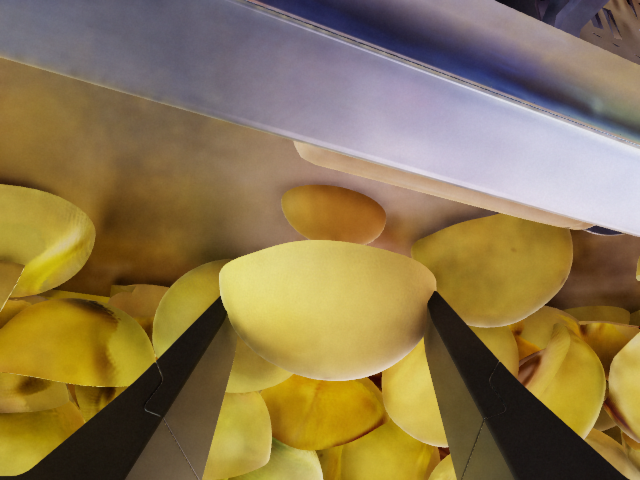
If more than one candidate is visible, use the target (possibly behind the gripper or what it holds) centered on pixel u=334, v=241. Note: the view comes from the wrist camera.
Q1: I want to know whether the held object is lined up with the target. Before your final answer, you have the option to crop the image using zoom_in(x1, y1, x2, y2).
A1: zoom_in(160, 90, 530, 460)
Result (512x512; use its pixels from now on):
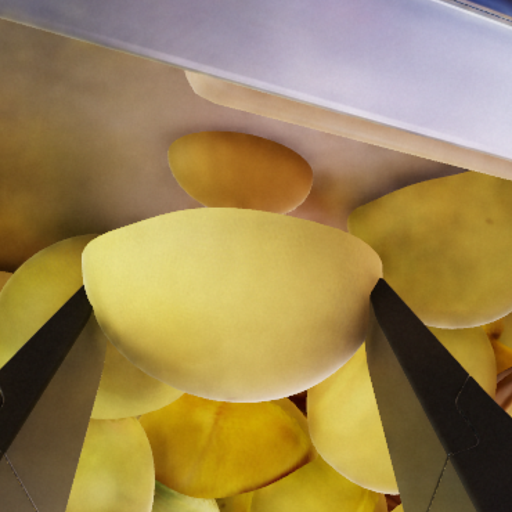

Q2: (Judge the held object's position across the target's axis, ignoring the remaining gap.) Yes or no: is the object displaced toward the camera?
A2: Yes

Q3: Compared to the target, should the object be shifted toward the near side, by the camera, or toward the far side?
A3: Toward the far side, 8 mm.

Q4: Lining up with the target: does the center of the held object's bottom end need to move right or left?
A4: Right

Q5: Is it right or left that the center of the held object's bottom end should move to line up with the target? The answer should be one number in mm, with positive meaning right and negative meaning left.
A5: 2

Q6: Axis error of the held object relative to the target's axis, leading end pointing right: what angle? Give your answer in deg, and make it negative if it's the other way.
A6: -1

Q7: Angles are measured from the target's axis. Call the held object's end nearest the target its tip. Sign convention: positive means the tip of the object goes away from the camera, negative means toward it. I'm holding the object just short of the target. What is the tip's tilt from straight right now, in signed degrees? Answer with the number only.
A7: -2

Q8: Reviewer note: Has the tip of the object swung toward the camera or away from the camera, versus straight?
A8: The tip has swung 2° toward the camera.

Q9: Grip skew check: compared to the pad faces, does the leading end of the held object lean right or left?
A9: Left
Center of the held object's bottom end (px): (235,269)
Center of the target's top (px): (241,209)
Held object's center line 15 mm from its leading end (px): (236,333)
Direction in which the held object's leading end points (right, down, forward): [-0.01, -0.89, 0.45]
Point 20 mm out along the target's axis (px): (242,282)
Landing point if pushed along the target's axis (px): (234,193)
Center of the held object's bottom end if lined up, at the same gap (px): (242,283)
